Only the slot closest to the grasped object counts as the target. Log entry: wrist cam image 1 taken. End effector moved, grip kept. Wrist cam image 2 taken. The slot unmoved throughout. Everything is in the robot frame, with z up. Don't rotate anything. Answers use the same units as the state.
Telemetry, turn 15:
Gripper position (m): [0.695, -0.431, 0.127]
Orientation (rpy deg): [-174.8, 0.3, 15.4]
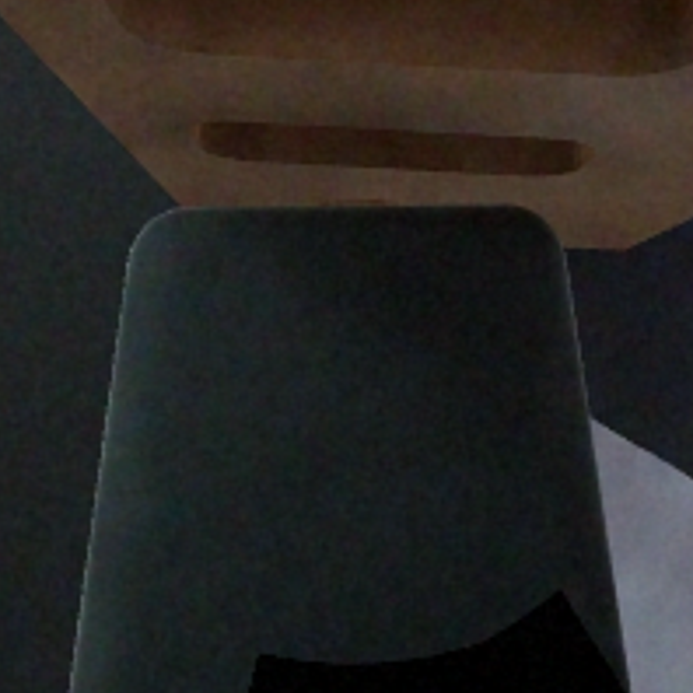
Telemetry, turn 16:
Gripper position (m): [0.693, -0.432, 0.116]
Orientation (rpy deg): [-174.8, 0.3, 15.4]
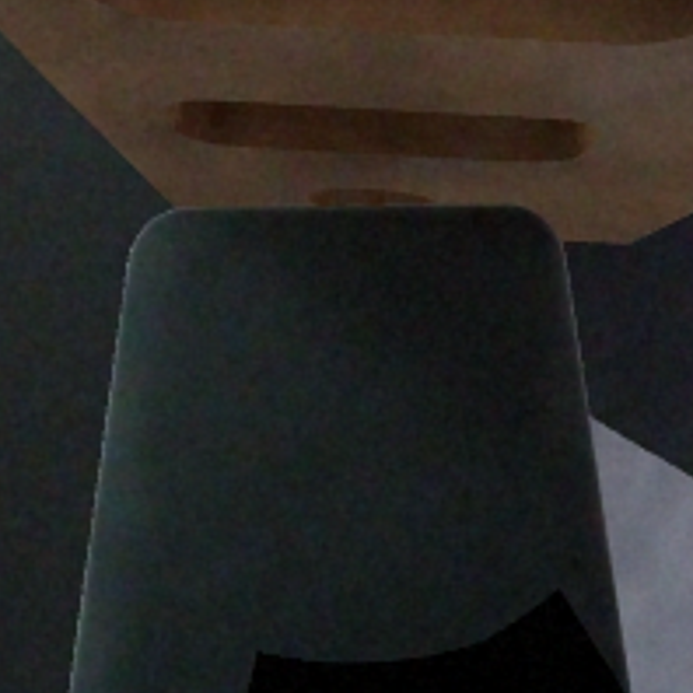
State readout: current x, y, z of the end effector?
[0.693, -0.432, 0.116]
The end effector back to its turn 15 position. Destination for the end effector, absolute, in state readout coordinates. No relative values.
[0.695, -0.431, 0.127]
